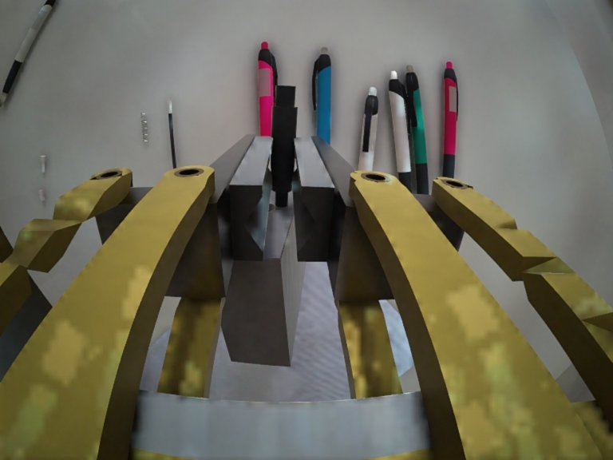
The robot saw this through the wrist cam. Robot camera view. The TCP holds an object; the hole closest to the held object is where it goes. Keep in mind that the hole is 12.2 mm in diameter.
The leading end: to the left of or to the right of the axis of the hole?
right
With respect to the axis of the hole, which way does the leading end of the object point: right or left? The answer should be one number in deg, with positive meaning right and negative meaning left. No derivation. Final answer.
-5
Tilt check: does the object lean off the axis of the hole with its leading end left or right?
left
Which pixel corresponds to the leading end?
[281, 204]
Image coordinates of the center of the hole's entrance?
[262, 207]
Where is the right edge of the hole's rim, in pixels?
[275, 206]
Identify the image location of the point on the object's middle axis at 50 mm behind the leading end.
[285, 95]
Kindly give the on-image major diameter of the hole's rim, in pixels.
26 px
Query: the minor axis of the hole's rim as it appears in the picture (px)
10 px
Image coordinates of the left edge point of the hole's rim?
[249, 209]
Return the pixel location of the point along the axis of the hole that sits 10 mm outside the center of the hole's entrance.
[260, 187]
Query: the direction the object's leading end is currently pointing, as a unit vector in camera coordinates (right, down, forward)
[-0.06, 0.89, 0.44]
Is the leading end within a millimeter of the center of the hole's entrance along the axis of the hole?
yes
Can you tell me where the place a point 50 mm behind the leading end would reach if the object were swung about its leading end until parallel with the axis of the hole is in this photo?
[275, 95]
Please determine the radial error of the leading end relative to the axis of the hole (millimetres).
9.0 mm
